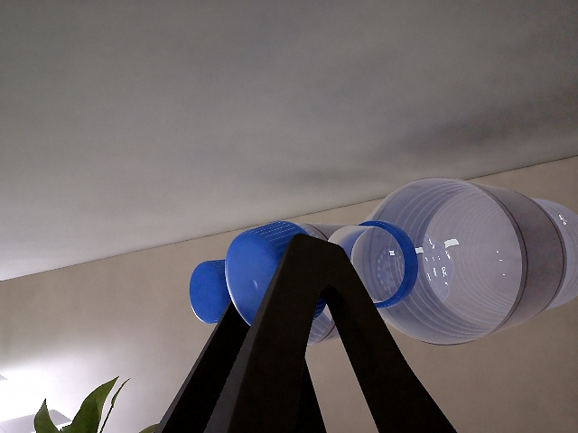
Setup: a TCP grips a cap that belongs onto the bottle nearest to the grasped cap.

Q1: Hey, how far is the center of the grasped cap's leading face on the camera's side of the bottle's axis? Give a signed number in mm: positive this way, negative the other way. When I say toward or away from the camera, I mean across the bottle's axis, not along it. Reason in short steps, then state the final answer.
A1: Leading end at (290, 271), bottle at (351, 265)
Gap along the axis ≈ 25.1 mm
Pushed straight on, it lands at (347, 267)
Its miss has a component of 4.2 px farther from the camera
Scale that way ≈ 2.44 px/mm
Offset = 4.2 / 2.44 = 1.7 mm
=> -1.7
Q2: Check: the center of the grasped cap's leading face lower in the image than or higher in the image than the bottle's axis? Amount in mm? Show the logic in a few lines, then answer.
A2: Leading end at (290, 271), bottle at (351, 265)
Gap along the axis ≈ 25.1 mm
Pushed straight on, it lands at (347, 267)
Its miss has a component of 1.8 px down in the image
Scale that way ≈ 3.13 px/mm
Offset = 1.8 / 3.13 = 0.6 mm
=> lower, 0.6 mm
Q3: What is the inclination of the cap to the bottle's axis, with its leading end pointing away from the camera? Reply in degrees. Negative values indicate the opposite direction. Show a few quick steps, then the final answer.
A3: Leading end at (290, 271)
10 mm back along its center line: (263, 281)
If it were straight, that would be at (263, 273)
The difference has a component of 1.5 px farther from the camera
At about 2.39 px/mm, that's 1.5 / 2.39 = 0.6 mm
Its back end leans asin(0.6 / 10) = 3° that way, so its leading end points closer to the camera
=> -3
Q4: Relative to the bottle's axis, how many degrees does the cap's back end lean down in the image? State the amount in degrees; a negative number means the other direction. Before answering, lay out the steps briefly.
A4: Leading end at (290, 271)
10 mm back along its center line: (263, 281)
If it were straight, that would be at (263, 273)
The difference has a component of 8.1 px down in the image
At about 3.79 px/mm, that's 8.1 / 3.79 = 2.1 mm
Its back end leans asin(2.1 / 10) = 12° that way, so its leading end points up in the image
=> 12
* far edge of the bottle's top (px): (321, 267)
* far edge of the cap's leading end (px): (260, 273)
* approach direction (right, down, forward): [0.73, 0.04, 0.68]
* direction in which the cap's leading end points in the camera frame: [0.74, -0.18, 0.65]
